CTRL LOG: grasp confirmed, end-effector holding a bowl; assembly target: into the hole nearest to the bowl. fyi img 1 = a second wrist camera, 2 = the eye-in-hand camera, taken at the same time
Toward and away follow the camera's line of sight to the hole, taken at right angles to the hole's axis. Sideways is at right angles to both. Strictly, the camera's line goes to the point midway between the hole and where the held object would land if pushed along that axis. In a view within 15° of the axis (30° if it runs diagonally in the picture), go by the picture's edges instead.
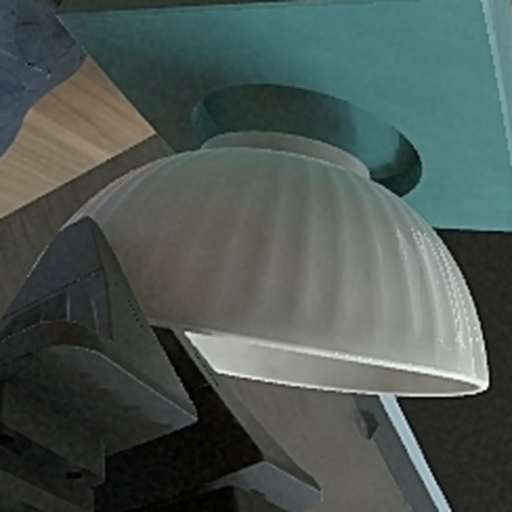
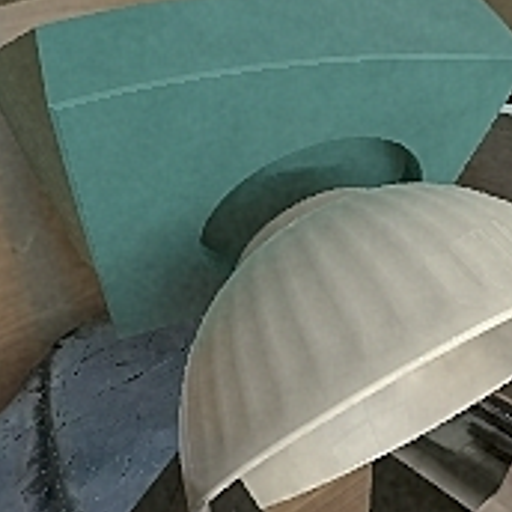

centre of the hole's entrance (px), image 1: [304, 153]
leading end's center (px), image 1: [284, 168]
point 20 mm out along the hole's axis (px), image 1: [288, 206]
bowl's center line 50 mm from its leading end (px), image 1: [256, 318]
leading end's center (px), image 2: [312, 246]
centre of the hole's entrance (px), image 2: [314, 218]
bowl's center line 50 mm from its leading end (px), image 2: [388, 375]
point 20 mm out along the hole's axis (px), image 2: [337, 268]
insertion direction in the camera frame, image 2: [-0.31, -0.91, 0.27]
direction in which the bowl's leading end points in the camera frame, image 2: [-0.41, -0.86, 0.32]
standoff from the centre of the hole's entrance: 8 mm
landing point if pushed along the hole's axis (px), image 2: [303, 226]
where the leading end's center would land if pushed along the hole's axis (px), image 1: [290, 147]
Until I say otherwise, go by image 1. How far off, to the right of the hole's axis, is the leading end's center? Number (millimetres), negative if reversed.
-5
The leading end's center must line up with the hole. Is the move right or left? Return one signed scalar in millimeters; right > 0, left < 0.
5
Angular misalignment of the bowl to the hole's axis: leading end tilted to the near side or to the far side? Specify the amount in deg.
near side, 3°
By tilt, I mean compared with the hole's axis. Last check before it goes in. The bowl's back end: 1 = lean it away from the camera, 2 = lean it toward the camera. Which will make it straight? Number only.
2
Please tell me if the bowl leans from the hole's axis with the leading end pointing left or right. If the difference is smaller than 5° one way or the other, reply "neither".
left
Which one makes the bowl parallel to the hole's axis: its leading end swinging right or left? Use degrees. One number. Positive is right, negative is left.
6
